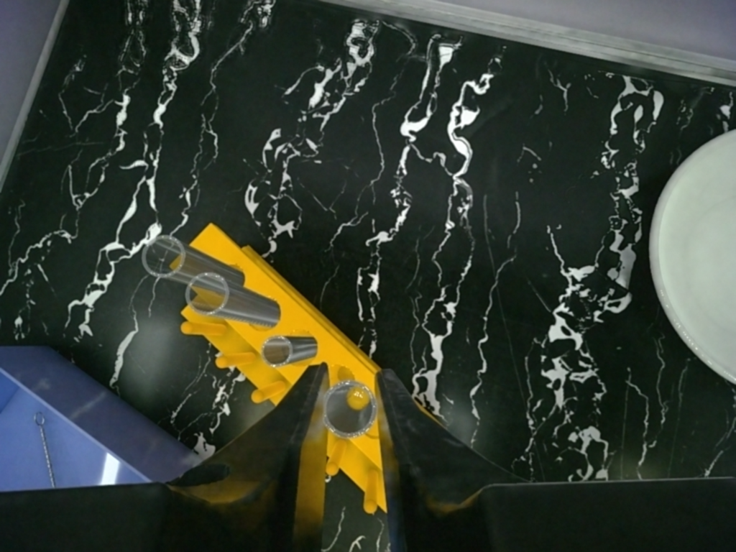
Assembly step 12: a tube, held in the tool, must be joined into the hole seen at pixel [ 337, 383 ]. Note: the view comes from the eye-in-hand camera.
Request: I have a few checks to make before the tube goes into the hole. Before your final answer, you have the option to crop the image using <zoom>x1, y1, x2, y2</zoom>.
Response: <zoom>310, 330, 430, 450</zoom>
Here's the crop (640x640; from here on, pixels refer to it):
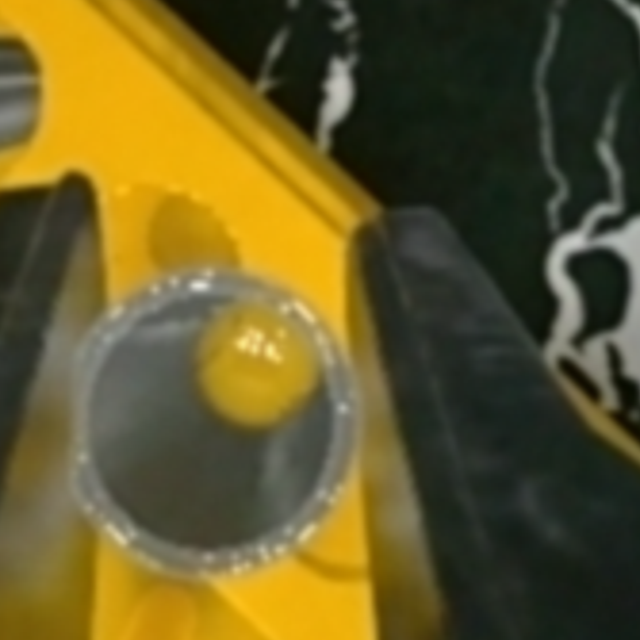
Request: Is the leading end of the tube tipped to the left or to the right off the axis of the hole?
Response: Left
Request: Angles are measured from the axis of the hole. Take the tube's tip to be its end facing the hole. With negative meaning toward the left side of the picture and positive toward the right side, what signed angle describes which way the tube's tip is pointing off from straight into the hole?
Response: -2°
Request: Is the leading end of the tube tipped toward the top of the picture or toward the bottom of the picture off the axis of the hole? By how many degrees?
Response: Down, 6°
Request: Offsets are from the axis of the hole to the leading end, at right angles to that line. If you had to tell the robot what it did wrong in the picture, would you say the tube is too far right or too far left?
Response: I'd say it's too far right.
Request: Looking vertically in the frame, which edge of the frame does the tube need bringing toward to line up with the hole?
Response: The top edge
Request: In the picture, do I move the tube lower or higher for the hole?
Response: Move it higher in the picture.
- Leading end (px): (260, 360)
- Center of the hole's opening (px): (148, 285)
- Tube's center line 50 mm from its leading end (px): (250, 372)
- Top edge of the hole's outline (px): (148, 187)
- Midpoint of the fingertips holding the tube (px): (215, 179)
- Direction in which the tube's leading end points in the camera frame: [0.00, 0.23, 0.97]
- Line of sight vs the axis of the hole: 7°
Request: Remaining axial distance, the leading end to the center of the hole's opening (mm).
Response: Can't tell exactly when looking along the axis: about 0 to 27 mm. A look from the side would settle it.
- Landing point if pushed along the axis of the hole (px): (266, 345)
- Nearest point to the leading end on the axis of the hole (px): (135, 297)
